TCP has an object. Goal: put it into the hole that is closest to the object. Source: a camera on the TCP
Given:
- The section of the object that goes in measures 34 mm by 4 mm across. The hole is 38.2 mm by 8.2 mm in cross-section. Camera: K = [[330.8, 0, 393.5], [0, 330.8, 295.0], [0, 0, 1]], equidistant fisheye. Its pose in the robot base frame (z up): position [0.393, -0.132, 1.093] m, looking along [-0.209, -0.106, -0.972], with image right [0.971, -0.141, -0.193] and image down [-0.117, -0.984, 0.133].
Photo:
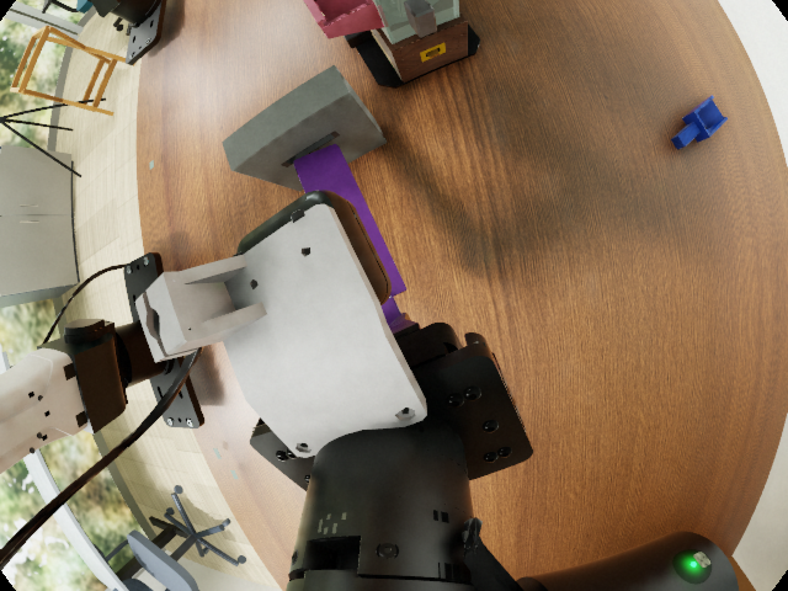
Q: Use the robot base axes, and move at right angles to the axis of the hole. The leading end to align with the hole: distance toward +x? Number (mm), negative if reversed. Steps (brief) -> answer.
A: Move to the right ≈ -2.4 mm, along [0.92, 0.28, -0.27]
Move further from the camera ≈ -0.1 mm, along [-0.26, -0.08, -0.96]
x: -2.4 × 0.92 + -0.1 × -0.26 = -2.2 mm
So: -2.2
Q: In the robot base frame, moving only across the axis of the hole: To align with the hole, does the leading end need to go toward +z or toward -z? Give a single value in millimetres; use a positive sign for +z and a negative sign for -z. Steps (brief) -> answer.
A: Move to the right ≈ -2.4 mm, along [0.92, 0.28, -0.27]
Move further from the camera ≈ -0.1 mm, along [-0.26, -0.08, -0.96]
z: -2.4 × -0.27 + -0.1 × -0.96 = 0.7 mm
So: 0.7
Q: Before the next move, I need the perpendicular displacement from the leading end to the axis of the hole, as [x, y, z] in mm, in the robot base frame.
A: [-2.2, -0.7, 0.7]
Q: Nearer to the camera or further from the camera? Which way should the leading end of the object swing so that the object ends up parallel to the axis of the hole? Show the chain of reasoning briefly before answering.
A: If it were straight, the object would be seen about 64° from end-on
It's seen about 57° from end-on
Its back end leans 64 - 57 = 7° nearer to the camera, so its leading end points further from the camera
So: Nearer
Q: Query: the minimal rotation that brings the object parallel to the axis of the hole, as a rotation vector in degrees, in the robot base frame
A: [6, 2, -2]
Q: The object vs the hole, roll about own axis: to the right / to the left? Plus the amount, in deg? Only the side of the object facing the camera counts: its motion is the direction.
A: Right, 20 deg
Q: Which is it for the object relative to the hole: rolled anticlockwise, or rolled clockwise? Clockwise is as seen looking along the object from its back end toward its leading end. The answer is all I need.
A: Clockwise
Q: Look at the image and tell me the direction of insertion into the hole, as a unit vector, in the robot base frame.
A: [-0.29, 0.96, 0.00]
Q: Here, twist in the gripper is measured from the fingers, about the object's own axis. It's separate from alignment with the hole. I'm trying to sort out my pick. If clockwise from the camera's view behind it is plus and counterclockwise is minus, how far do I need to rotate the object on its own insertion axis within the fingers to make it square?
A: -20°
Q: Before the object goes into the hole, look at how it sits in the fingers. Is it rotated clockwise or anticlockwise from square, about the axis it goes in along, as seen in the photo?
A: It's rotated clockwise from square.
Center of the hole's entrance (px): [309, 149]
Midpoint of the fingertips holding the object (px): [396, 326]
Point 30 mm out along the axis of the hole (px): [325, 184]
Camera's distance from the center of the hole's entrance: 24.3 cm
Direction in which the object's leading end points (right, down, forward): [-0.42, -0.90, 0.08]
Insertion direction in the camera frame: [-0.42, -0.91, -0.04]
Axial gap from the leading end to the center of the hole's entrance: 3.5 mm
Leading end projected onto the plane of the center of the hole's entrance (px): [312, 148]
